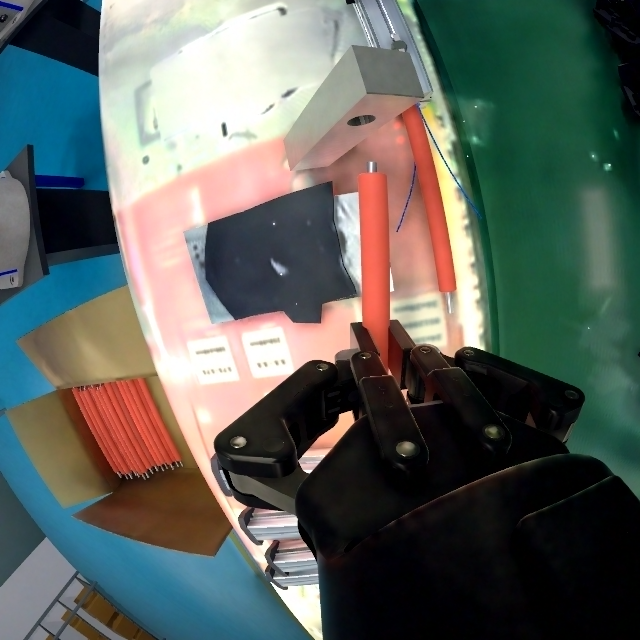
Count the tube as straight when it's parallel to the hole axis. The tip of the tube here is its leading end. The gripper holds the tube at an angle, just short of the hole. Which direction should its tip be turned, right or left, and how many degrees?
Left, 10 degrees

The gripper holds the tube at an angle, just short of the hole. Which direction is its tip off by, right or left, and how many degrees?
Right, 10 degrees

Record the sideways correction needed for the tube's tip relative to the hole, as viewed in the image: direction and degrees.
Left, 10°

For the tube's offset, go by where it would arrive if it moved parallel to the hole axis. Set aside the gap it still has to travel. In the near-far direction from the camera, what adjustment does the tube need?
Move it farther from the camera.

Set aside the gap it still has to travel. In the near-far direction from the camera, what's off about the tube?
It's too near the camera.
